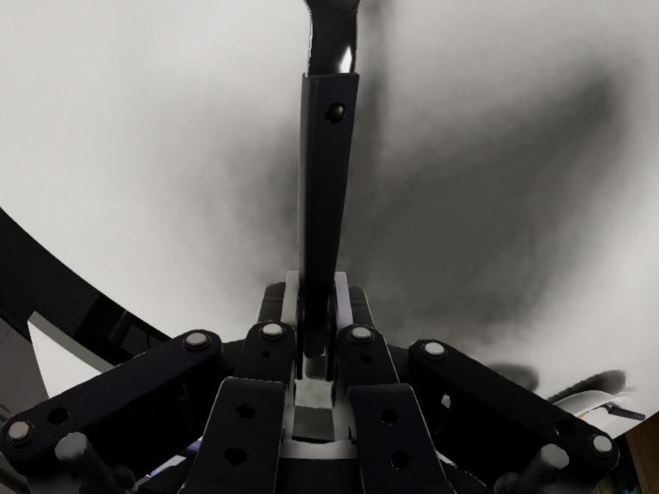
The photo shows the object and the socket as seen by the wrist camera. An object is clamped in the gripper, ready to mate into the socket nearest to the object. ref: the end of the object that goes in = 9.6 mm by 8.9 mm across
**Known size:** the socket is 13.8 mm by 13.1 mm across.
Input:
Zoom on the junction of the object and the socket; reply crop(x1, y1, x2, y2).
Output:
crop(260, 310, 360, 410)
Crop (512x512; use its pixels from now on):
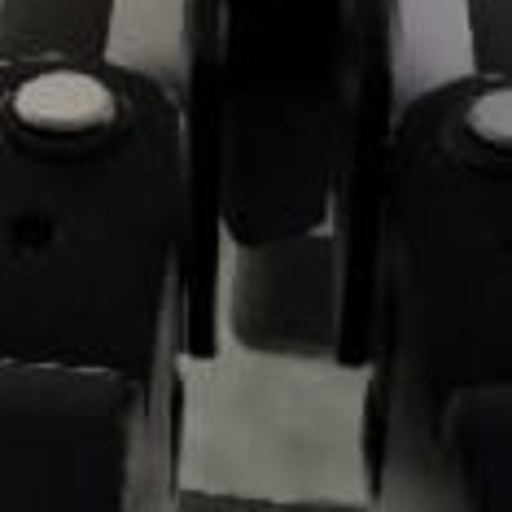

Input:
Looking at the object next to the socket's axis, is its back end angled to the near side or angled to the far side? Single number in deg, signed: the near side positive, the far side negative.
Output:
3.9
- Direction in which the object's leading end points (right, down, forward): [-0.07, 0.75, 0.66]
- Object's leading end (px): [267, 203]
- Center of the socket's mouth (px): [309, 295]

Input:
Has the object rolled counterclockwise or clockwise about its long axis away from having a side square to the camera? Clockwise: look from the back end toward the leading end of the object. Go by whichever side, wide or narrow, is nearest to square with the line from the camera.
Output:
Counterclockwise
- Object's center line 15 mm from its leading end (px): [272, 111]

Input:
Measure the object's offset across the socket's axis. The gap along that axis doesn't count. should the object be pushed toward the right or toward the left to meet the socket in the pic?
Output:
toward the right

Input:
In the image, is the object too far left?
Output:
Yes

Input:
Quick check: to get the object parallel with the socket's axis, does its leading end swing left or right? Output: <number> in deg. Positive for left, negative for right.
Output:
1.0
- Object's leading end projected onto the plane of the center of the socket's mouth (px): [263, 241]
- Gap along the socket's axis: 6.4 mm

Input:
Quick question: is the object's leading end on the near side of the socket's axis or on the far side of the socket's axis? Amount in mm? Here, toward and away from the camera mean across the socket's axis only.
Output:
5.1 mm to the far side

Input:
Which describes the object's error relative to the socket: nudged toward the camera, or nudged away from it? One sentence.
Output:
It's nudged away from the camera.
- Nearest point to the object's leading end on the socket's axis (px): [314, 257]

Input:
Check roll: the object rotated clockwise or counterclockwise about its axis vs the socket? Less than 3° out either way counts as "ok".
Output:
Counterclockwise

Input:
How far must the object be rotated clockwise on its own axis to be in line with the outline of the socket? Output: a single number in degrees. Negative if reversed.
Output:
28.8
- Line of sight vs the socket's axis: 30.5°
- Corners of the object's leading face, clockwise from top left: [201, 180], [295, 149], [334, 226], [237, 259]
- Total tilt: 4.0°
